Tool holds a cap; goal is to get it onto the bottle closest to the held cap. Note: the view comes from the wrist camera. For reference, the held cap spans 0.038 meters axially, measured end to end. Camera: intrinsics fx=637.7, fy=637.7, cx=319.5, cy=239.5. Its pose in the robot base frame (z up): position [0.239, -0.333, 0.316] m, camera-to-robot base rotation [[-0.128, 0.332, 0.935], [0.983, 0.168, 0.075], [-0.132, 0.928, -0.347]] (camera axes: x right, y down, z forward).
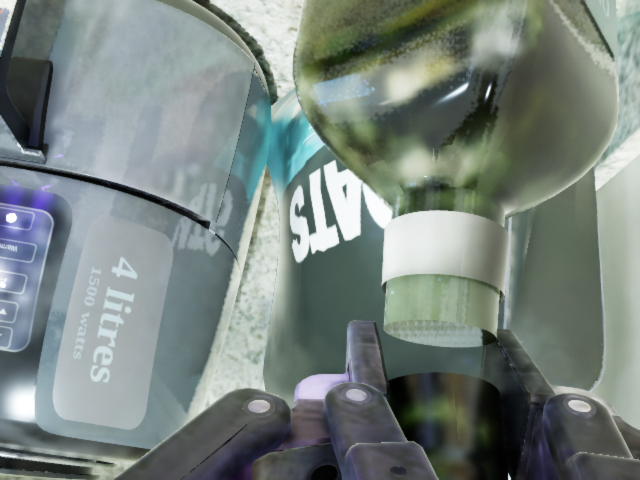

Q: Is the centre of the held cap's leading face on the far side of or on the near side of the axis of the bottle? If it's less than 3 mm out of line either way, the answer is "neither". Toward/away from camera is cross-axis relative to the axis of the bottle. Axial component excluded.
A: neither
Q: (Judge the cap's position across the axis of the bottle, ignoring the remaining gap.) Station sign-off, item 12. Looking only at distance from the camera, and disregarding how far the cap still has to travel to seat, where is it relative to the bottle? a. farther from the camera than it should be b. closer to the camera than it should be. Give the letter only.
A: a
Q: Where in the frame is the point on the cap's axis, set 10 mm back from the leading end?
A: [437, 440]
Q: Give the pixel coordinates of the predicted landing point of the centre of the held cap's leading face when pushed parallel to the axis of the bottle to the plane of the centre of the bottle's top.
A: [438, 336]
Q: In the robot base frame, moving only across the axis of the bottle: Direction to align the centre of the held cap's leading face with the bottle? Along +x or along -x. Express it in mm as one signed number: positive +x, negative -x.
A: -2.1
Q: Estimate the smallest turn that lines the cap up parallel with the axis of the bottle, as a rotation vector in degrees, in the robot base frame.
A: [3, 15, 0]
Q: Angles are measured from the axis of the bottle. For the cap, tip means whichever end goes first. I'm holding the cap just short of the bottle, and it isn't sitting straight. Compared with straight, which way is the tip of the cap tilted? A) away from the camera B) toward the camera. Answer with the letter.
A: A
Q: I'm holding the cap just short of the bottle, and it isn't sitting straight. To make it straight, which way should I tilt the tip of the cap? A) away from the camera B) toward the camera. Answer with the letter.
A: B
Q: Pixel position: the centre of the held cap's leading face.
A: [434, 398]
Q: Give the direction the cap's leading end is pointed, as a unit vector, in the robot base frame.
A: [0.27, -0.05, -0.96]
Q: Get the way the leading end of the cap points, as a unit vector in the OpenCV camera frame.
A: [0.05, -0.81, 0.58]
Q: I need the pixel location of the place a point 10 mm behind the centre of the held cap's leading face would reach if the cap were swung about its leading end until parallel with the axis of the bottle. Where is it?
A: [431, 441]
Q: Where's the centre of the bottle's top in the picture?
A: [438, 334]
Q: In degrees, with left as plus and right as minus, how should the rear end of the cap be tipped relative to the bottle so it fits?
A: +6.8°
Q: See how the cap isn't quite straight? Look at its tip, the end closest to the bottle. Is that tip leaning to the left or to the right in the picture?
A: Left
